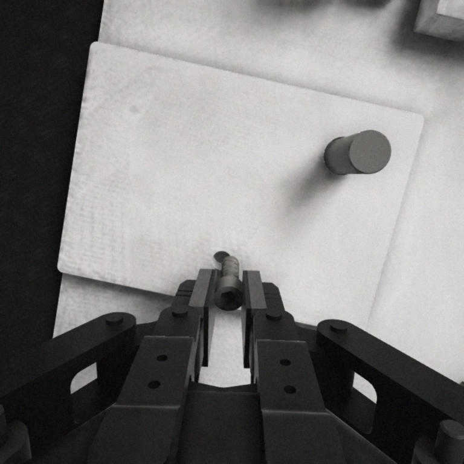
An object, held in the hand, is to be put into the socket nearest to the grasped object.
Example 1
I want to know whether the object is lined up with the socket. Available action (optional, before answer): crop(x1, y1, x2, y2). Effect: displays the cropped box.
crop(180, 230, 280, 330)
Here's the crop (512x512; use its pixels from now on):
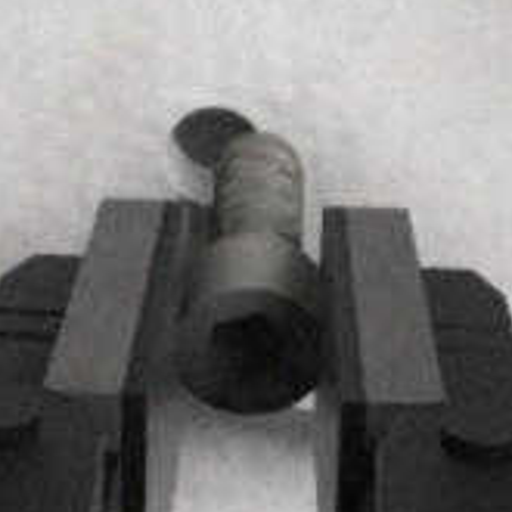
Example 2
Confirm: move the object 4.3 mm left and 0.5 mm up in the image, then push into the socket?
Not yet. Swing the object's tail end 17 degrees up in the image, pivoting on its leading end. Then make that move, and push it straight in.
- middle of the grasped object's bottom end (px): [259, 169]
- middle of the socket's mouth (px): [213, 156]
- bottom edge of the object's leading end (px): [260, 207]
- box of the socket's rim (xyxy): [164, 108, 262, 204]
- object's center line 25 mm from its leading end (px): [250, 332]
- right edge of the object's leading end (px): [304, 170]
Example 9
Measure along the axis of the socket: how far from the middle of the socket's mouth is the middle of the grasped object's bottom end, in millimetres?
Hard to tell when looking along the axis: probably 0 to 13 mm. A look from the side would settle it.
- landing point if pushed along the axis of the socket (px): [260, 162]
